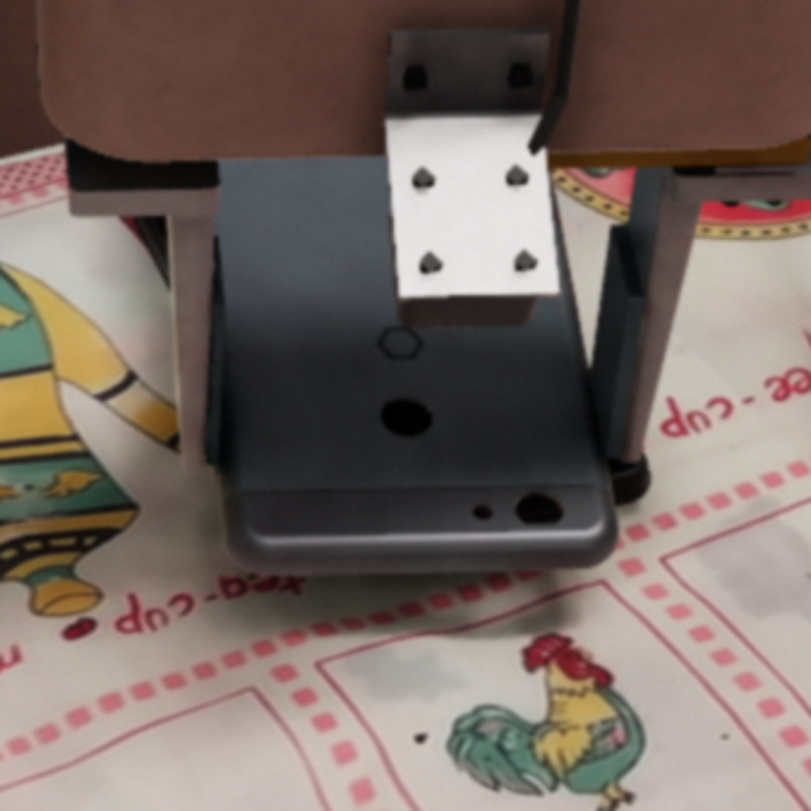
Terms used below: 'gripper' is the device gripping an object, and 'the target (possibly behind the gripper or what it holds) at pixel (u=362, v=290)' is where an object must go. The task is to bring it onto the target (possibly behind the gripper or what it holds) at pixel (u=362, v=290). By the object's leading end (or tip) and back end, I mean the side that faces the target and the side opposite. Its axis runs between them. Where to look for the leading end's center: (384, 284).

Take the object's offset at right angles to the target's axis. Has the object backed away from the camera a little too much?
No
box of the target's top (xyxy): [102, 71, 660, 550]
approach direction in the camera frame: [0.06, 0.79, 0.62]
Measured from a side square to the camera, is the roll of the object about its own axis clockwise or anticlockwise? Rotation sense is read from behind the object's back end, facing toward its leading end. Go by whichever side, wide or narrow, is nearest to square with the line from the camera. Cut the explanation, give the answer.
anticlockwise
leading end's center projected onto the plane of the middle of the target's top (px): (383, 368)
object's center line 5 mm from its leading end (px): (386, 267)
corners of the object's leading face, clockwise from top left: (176, 36), (522, 30), (623, 569), (224, 577)
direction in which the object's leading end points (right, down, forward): [0.00, 0.69, 0.73]
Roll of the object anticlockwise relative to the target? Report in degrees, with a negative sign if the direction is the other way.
-14
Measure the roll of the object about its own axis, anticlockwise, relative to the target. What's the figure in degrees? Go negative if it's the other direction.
-14
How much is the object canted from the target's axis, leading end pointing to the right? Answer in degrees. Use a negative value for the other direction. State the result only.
-4
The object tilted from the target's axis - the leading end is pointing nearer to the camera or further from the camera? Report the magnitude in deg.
8° further
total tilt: 9°
